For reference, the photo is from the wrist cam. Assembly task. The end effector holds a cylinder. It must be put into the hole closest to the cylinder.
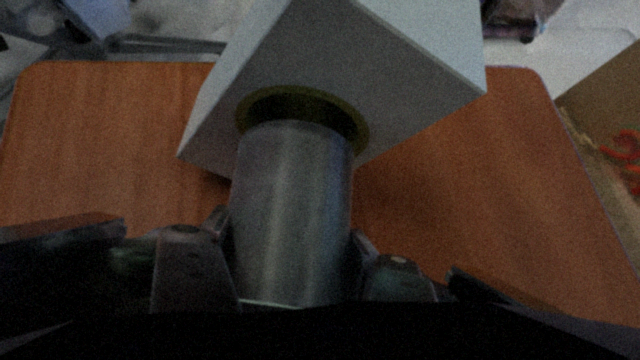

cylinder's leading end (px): [296, 153]
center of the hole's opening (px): [301, 131]
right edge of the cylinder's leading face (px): [352, 161]
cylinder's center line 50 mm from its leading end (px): [281, 284]
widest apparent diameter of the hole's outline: 116 px
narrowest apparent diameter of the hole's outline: 66 px
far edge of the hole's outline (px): [296, 160]
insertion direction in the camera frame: [0.14, -0.87, 0.48]
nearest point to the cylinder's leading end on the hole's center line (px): [298, 150]
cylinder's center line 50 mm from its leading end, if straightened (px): [271, 282]
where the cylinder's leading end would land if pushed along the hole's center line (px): [300, 135]
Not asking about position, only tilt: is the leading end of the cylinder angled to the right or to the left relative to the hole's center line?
left
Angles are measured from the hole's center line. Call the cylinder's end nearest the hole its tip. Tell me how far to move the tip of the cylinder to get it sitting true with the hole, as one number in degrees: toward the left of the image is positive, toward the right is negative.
-3°
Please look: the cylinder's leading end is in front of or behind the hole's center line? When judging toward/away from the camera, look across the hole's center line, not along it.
behind
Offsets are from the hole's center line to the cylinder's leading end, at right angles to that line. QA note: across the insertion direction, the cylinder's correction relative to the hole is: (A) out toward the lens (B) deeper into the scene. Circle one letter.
A
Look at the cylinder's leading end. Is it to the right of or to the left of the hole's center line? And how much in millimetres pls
left, 0.2 mm
